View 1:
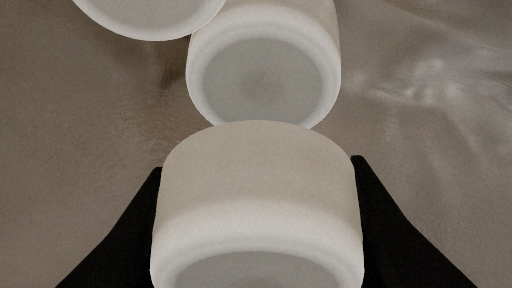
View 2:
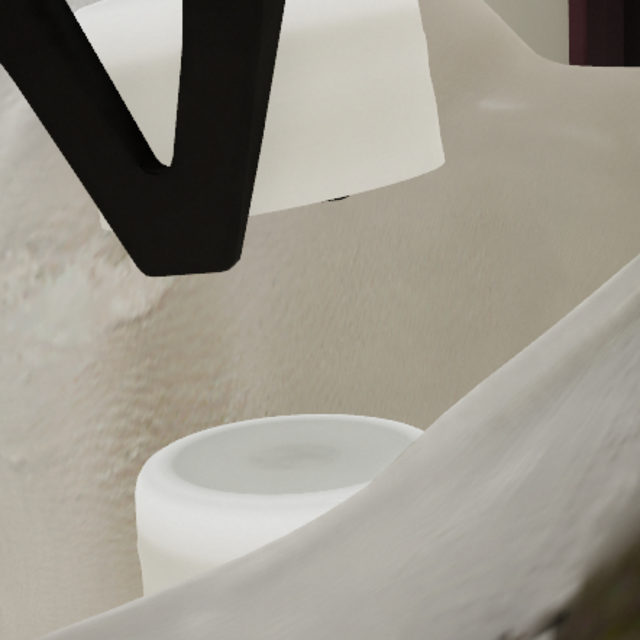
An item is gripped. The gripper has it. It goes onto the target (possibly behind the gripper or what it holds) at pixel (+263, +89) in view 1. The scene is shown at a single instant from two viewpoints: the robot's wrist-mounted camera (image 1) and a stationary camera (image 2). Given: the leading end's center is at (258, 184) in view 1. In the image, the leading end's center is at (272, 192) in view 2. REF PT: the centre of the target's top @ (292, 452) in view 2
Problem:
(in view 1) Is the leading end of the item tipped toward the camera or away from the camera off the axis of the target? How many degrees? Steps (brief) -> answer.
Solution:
If it were straight, the item would be seen about 48° from end-on
It's seen about 55° from end-on
Its back end leans 55 - 48 = 7° away from the camera, so its leading end points toward the camera
Answer: Toward, 7°
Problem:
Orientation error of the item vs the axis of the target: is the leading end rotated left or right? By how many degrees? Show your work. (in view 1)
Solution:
Leading end at (258, 184)
30 mm back along its center line: (256, 284)
If it were straight, that would be at (253, 277)
The difference has a component of 3.5 px right
At about 4.13 px/mm, that's 3.5 / 4.13 = 0.8 mm
Its back end leans asin(0.8 / 30) = 2° that way, so its leading end points left
Answer: Left, 2°
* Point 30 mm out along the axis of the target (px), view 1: (260, 153)
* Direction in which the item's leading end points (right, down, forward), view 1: [0.01, -0.77, 0.64]
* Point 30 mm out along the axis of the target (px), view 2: (278, 270)
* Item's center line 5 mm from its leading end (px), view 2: (266, 160)
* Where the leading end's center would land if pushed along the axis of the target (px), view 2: (292, 452)
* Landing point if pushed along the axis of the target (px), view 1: (262, 89)
